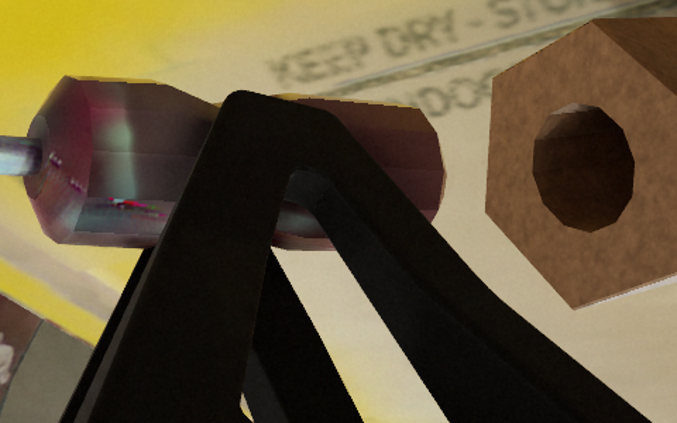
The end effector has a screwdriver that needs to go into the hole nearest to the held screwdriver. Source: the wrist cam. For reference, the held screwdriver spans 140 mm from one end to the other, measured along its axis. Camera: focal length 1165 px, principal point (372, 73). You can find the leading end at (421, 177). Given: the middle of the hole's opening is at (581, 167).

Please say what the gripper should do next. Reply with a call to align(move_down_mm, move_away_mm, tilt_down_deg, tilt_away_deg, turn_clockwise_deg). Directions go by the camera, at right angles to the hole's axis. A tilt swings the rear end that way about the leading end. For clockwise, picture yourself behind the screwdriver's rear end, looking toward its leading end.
align(2.0, 1.7, 9, -6, 0)
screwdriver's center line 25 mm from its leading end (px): (268, 169)
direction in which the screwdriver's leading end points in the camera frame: [0.82, 0.09, 0.56]
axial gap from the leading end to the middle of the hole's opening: 37.9 mm
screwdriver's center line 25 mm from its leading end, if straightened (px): (281, 197)
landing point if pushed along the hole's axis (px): (587, 154)
